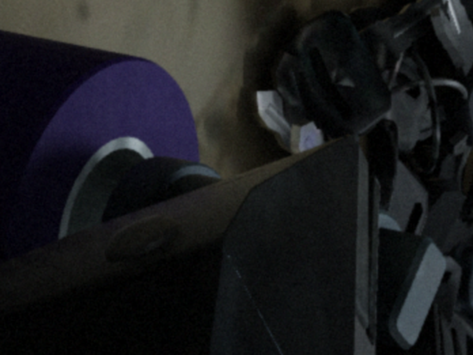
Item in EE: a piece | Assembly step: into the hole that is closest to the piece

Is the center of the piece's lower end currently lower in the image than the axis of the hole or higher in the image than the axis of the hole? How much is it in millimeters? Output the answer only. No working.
Higher, 0.3 mm
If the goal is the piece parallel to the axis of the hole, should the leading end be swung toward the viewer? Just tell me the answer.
Yes
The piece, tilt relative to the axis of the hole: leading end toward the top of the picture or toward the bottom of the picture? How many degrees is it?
Down, 1 deg
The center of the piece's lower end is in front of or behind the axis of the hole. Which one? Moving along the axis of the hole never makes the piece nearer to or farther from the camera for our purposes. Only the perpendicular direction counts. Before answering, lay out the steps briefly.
Leading end at [149, 229], hole at [112, 222]
Gap along the axis ≈ 6.5 mm
Pushed straight in, it lands at [96, 214]
Its miss has a component of 17.5 px toward the viewer
Scale that way ≈ 5.36 px/mm
Offset = 17.5 / 5.36 = 3.3 mm
Answer: In front
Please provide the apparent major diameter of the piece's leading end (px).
150 px
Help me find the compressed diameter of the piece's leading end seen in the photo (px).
98 px
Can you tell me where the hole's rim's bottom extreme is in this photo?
[90, 296]
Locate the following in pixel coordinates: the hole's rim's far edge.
[149, 232]
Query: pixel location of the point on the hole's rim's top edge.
[133, 149]
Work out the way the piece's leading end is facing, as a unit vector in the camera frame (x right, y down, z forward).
[-0.79, -0.07, 0.61]
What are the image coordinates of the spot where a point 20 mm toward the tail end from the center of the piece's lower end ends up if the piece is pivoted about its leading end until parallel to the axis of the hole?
[332, 279]
